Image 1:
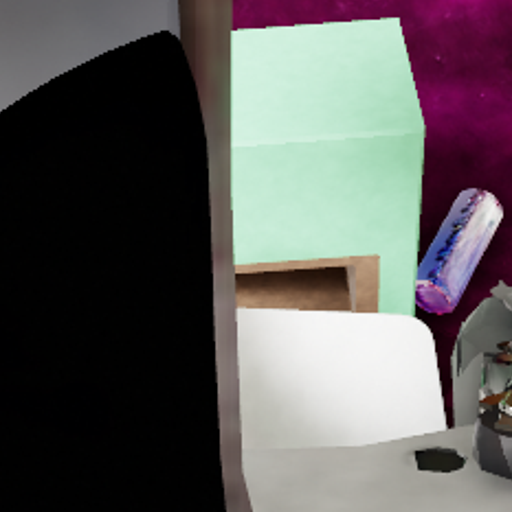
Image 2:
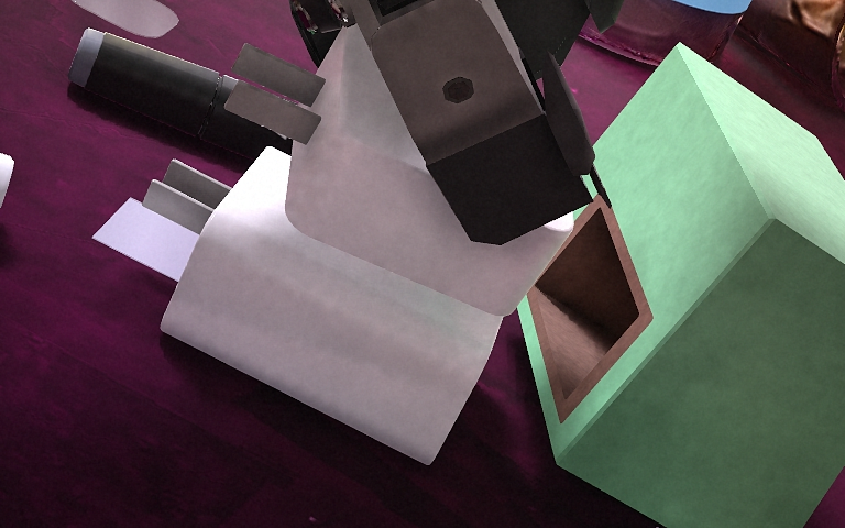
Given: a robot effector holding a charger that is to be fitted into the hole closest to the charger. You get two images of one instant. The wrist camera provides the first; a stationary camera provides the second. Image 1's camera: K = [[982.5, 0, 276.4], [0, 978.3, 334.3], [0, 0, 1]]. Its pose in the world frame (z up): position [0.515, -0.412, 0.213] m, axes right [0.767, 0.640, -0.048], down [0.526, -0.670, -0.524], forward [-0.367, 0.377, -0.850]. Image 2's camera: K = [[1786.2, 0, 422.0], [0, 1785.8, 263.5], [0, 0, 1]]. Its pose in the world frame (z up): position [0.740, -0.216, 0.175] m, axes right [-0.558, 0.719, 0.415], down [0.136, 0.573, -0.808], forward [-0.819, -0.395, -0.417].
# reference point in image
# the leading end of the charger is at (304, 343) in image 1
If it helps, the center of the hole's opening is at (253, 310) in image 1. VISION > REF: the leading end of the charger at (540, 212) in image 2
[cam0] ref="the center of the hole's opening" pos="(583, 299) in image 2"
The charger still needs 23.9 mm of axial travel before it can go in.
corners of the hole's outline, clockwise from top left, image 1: (142, 280), (355, 265), (355, 338), (158, 352)
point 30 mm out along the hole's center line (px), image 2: (464, 225)
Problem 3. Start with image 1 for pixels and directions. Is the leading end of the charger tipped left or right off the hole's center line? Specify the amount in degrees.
0.6° right
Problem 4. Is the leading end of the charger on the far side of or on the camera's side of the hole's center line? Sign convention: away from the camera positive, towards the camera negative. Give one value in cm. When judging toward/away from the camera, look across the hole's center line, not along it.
-1.44
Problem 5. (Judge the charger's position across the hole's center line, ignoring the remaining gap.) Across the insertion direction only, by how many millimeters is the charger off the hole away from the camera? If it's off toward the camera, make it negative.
-14.4 mm
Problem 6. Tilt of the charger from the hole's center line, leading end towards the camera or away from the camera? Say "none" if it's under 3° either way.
towards
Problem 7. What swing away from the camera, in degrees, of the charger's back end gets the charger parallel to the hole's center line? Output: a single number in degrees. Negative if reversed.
-8.3
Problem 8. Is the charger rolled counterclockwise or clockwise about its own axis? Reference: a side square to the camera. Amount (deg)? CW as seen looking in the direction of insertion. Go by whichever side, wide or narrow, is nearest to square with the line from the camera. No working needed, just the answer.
9.9° clockwise
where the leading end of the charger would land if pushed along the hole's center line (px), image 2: (637, 273)
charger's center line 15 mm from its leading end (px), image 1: (308, 410)
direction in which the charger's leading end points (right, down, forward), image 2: [0.88, 0.38, 0.28]
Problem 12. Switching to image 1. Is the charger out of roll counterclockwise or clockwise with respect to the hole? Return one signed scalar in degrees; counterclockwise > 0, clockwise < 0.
-9.9
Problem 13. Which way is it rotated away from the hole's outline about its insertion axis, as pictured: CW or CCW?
CW
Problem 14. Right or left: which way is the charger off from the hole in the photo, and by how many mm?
Right, 10.2 mm
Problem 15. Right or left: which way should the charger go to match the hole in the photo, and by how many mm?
Left, 10.2 mm
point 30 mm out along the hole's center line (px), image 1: (256, 417)
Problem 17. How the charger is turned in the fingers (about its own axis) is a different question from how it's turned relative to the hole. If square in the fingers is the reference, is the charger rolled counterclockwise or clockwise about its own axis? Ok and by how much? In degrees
11.5° clockwise
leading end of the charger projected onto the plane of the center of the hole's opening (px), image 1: (298, 259)
